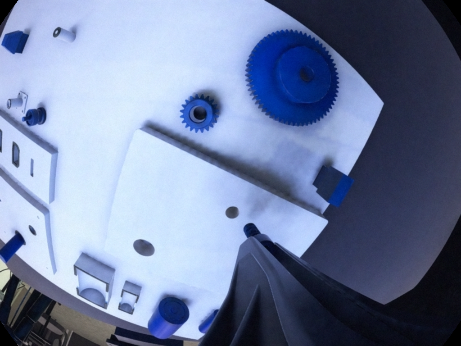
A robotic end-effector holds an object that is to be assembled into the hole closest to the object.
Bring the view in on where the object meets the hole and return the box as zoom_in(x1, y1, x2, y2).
zoom_in(200, 160, 300, 260)
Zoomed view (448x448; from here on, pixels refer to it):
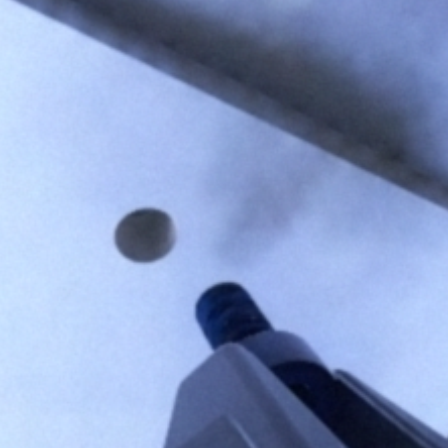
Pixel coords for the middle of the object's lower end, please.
[222, 306]
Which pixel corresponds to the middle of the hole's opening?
[146, 236]
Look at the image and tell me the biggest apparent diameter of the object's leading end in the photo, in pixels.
58
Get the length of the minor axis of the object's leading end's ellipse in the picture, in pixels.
50
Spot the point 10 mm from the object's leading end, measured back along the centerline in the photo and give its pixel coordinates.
[242, 338]
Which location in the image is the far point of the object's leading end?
[229, 331]
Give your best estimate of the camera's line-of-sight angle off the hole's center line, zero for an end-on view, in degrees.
32.4
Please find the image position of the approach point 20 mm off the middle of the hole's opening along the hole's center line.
[164, 320]
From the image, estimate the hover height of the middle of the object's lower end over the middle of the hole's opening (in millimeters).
10
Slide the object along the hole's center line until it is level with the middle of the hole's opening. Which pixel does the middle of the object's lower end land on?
[209, 267]
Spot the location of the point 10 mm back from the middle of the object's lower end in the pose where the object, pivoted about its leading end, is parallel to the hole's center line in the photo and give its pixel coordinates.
[236, 352]
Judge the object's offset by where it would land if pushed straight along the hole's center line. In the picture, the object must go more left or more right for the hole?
More left
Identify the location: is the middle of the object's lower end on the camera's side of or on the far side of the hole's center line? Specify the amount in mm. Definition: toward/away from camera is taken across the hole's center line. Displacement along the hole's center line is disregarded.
8 mm to the far side
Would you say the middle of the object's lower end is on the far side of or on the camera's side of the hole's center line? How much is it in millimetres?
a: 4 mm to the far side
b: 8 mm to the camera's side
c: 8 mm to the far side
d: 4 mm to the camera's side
c
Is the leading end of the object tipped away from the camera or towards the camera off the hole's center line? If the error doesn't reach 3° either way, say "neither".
Away
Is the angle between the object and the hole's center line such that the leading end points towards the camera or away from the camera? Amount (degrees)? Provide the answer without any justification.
10.3° away
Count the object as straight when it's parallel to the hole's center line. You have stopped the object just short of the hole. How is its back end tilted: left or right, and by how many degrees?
Right, 6.2°
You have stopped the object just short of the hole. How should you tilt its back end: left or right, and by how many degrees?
Left, 6.2°
